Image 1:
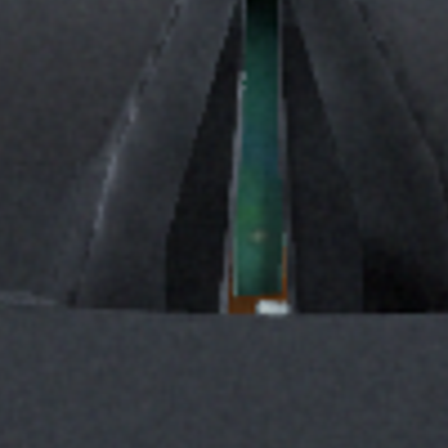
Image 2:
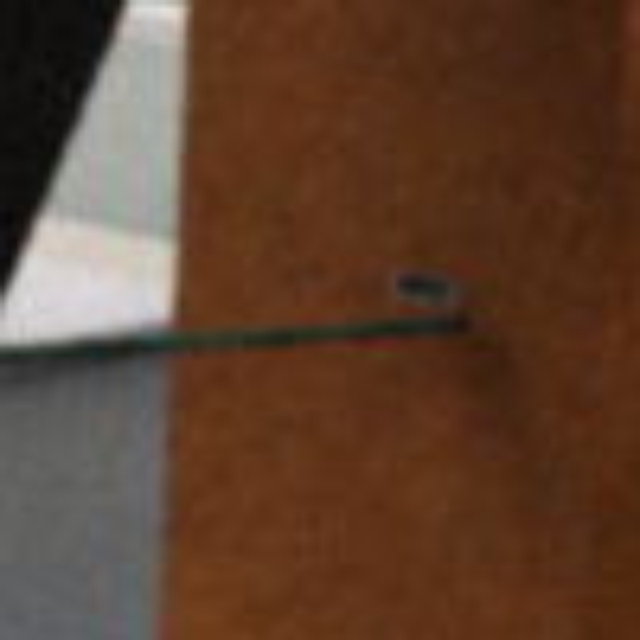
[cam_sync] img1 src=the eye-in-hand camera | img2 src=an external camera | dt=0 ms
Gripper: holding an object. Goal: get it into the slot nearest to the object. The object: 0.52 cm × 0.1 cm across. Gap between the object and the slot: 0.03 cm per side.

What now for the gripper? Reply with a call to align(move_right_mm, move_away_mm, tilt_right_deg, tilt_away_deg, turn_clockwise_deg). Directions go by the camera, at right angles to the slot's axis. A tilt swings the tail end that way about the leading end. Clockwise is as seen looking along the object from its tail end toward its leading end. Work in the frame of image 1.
align(3.1, -2.0, 0, 0, 11)
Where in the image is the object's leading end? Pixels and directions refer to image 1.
(257, 291)
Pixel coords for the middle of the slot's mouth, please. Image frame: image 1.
(286, 309)
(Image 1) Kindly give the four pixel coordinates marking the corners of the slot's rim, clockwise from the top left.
(259, 301), (314, 305), (314, 316), (258, 313)
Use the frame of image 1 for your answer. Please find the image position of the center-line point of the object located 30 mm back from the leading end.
(261, 84)
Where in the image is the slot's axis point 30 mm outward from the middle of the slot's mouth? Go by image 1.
(293, 102)
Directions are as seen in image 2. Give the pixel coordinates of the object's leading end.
(444, 324)
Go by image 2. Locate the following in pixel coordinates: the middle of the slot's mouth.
(422, 289)
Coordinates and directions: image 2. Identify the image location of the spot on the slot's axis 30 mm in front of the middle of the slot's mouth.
(50, 314)
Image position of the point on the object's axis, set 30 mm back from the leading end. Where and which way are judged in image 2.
(68, 349)
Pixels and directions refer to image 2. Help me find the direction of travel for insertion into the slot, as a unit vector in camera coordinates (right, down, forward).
[0.80, -0.12, 0.59]
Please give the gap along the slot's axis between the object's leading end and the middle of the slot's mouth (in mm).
1 mm
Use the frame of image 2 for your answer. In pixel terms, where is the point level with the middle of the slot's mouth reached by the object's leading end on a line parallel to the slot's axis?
(450, 324)
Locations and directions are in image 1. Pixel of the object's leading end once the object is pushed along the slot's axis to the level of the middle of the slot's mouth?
(257, 295)
